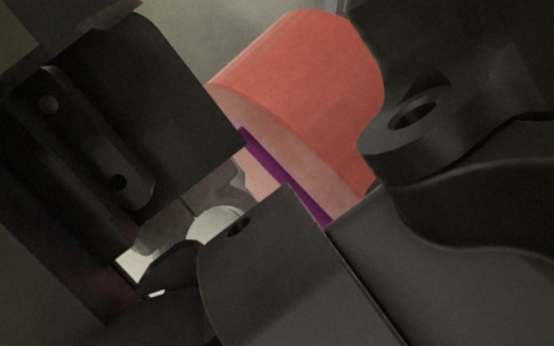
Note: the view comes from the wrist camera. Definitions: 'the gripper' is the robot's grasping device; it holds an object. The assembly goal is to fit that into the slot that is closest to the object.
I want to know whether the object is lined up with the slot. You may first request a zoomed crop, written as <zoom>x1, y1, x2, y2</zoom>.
<zoom>150, 30, 460, 340</zoom>
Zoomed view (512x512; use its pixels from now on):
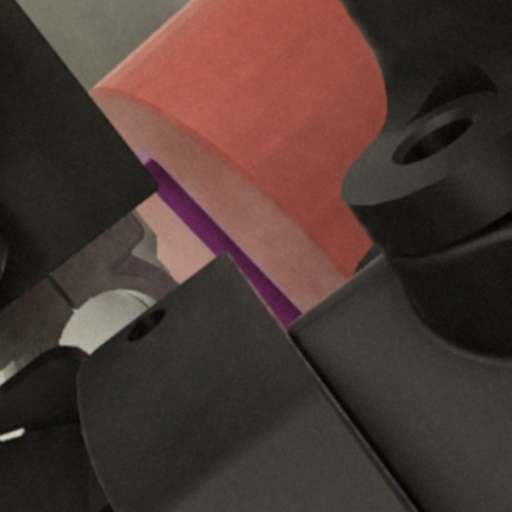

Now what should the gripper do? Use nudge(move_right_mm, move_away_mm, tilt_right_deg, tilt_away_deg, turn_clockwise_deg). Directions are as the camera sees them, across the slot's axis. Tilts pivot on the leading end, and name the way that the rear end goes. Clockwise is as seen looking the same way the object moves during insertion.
nudge(5.6, -4.5, 0, 10, -14)

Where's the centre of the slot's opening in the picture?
[239, 264]

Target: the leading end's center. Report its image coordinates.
[179, 284]

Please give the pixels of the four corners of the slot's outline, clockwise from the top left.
[151, 155], [351, 364], [315, 359], [137, 173]

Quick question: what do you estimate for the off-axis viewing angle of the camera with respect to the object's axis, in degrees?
70.6

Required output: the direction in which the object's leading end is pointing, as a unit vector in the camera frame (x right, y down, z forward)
[0.66, -0.64, 0.39]

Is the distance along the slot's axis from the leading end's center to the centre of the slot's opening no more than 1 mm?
no

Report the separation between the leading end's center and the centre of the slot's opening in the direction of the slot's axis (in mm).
10.0

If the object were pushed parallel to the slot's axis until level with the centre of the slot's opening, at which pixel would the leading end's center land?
[215, 248]
